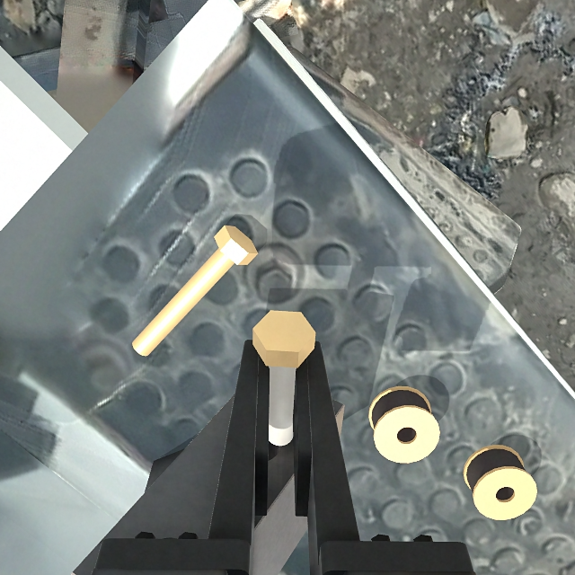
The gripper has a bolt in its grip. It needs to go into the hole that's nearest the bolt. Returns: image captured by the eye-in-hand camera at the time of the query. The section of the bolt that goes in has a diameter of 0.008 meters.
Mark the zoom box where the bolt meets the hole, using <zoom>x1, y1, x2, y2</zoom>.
<zoom>210, 340, 340, 470</zoom>
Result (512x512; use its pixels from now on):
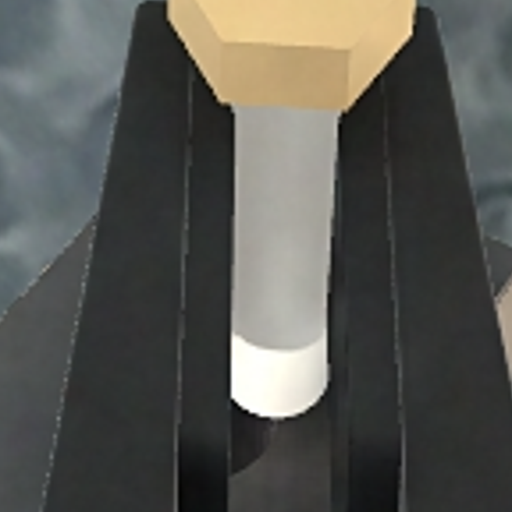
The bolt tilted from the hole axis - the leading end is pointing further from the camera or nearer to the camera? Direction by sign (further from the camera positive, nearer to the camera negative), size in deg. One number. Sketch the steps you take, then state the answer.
Leading end at (275, 375)
30 mm back along its center line: (286, 123)
If it were straight, that would be at (288, 98)
The difference has a component of 24.7 px nearer to the camera
At about 10.4 px/mm, that's 24.7 / 10.4 = 2.4 mm
Its tail end leans asin(2.4 / 30) = 5° that way, so its leading end points further from the camera
Answer: 5
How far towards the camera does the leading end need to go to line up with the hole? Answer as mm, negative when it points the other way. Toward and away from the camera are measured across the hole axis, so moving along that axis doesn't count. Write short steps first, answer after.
Leading end at (275, 375), hole at (195, 414)
Gap along the axis ≈ 2.0 mm
Pushed straight in, it lands at (275, 391)
Its miss has a component of 24.5 px further from the camera
Scale that way ≈ 10.52 px/mm
Offset = 24.5 / 10.52 = 2.3 mm
Answer: 2.3
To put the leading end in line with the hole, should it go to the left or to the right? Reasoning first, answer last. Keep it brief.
Leading end at (275, 375), hole at (195, 414)
Gap along the axis ≈ 2.0 mm
Pushed straight in, it lands at (275, 391)
Its miss has a component of 79.2 px to the right
Scale that way ≈ 13.1 px/mm
Offset = 79.2 / 13.1 = 6.0 mm
Answer: Left
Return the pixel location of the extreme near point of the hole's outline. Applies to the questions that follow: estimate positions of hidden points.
(192, 482)
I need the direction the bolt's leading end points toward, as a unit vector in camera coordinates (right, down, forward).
[-0.03, 0.73, 0.68]
